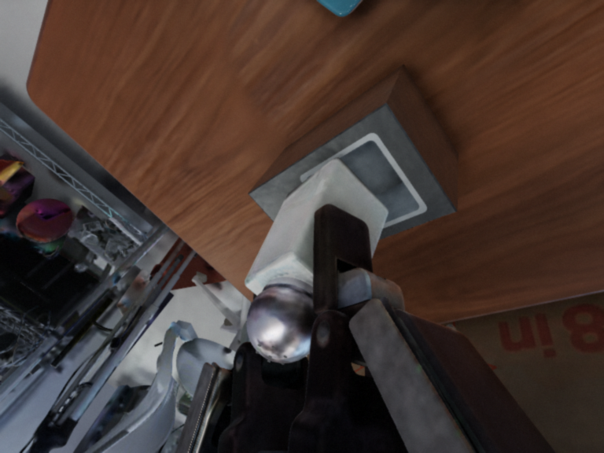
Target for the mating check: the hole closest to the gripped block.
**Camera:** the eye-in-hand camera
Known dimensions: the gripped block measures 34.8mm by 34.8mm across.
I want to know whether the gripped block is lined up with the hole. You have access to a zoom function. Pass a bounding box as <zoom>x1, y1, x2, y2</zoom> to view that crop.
<zoom>210, 80, 540, 410</zoom>
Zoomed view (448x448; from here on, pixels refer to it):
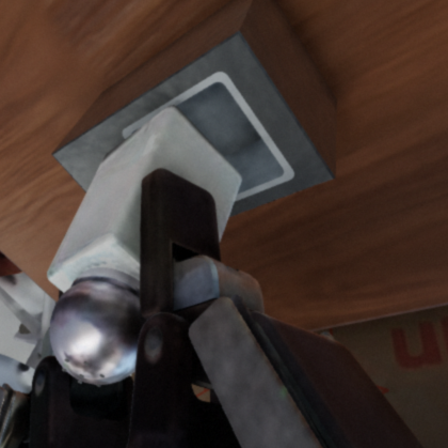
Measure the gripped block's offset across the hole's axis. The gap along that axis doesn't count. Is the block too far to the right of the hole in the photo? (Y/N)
N
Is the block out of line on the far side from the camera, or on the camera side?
On the far side from the camera, 6.6 mm.
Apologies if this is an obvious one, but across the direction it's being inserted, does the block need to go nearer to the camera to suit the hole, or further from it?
nearer
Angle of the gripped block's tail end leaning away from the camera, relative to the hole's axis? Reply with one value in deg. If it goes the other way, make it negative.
+1
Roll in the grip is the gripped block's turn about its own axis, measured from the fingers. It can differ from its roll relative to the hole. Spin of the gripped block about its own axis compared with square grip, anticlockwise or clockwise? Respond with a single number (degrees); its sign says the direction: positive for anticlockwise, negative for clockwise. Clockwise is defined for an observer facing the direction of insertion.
-1
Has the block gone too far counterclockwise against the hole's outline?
Yes
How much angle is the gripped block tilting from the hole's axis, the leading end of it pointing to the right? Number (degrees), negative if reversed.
-1
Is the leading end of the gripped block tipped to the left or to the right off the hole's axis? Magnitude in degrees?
1° left
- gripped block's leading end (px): (172, 164)
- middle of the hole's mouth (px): (204, 153)
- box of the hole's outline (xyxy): [128, 79, 286, 212]
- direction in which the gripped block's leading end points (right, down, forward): [0.32, -0.63, 0.71]
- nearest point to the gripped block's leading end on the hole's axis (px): (202, 160)
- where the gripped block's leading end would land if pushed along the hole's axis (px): (175, 158)
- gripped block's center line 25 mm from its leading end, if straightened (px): (150, 211)
